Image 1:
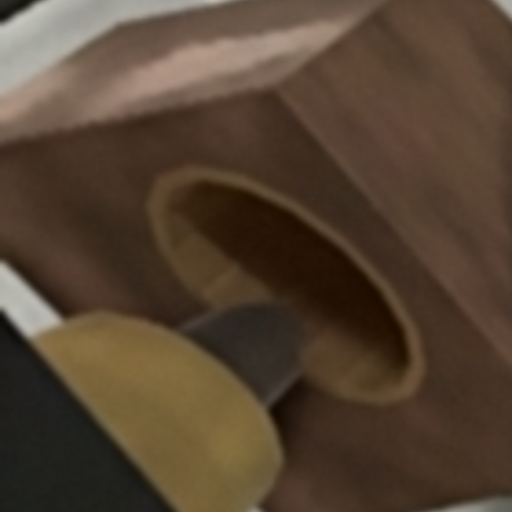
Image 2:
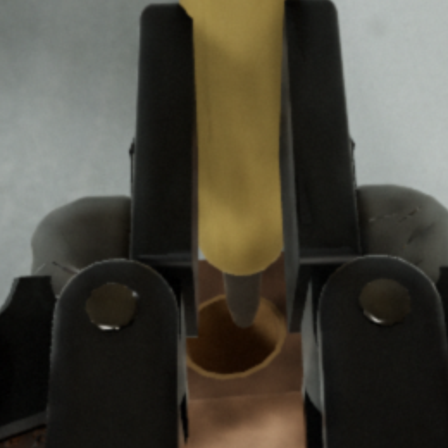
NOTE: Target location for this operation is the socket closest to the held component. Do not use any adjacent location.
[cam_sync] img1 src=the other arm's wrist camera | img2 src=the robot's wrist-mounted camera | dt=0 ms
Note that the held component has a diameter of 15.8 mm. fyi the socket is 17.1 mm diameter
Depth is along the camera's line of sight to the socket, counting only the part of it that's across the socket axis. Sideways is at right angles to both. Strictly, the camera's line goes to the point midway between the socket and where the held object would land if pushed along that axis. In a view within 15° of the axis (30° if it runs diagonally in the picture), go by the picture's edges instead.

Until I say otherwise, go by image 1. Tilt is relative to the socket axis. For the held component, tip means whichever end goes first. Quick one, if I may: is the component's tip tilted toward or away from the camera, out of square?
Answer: Toward
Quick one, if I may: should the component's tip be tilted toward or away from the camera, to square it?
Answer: Away
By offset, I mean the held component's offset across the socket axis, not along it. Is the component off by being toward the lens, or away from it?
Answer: Away from the lens, 2.8 mm.
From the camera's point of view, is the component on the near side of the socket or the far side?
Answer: The far side.
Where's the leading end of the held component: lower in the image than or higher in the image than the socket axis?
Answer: Lower
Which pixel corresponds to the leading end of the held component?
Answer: [286, 321]
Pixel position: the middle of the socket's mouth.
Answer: [291, 290]
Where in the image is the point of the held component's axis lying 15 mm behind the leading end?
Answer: [208, 379]
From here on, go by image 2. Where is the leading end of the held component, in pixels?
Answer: [244, 320]
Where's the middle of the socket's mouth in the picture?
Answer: [231, 334]
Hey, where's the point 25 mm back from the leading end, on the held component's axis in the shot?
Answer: [240, 218]
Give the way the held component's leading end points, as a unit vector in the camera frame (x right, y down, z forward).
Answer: [0.03, 0.70, 0.71]
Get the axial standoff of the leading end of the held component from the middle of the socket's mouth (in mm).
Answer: 1.2 mm
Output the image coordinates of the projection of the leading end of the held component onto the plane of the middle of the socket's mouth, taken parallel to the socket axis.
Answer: [245, 324]
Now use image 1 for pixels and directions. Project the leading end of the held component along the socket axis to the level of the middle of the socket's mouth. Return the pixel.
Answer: [290, 317]
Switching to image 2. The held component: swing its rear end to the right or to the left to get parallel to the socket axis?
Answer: Left
